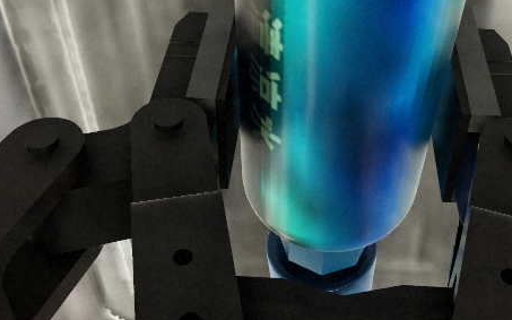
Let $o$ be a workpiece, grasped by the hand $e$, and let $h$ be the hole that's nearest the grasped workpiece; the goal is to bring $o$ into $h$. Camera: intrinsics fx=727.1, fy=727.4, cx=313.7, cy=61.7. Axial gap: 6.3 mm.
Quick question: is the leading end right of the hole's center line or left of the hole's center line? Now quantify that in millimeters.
0.5 mm right
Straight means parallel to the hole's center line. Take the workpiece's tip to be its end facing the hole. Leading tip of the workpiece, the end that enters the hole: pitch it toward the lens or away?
Toward the lens
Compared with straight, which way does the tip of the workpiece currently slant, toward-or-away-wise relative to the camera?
Away from the camera
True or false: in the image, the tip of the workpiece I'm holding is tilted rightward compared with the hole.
False
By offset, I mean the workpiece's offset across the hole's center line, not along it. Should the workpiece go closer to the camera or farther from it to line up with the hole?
Farther
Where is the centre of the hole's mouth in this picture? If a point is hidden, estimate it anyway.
x=321, y=242
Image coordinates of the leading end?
x=323, y=232
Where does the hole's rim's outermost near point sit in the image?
x=321, y=284
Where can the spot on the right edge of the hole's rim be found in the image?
x=369, y=242
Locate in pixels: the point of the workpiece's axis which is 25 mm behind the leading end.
x=329, y=174
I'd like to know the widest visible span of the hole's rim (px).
95
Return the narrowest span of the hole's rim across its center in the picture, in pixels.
78
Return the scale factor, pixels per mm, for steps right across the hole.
3.8
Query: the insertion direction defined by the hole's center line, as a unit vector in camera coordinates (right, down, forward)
[0.01, 0.78, 0.63]
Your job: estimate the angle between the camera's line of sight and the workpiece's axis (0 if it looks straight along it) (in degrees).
31
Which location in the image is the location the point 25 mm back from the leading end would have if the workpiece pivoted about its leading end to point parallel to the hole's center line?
x=323, y=164
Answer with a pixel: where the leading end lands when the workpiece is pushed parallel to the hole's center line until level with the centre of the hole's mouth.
x=323, y=248
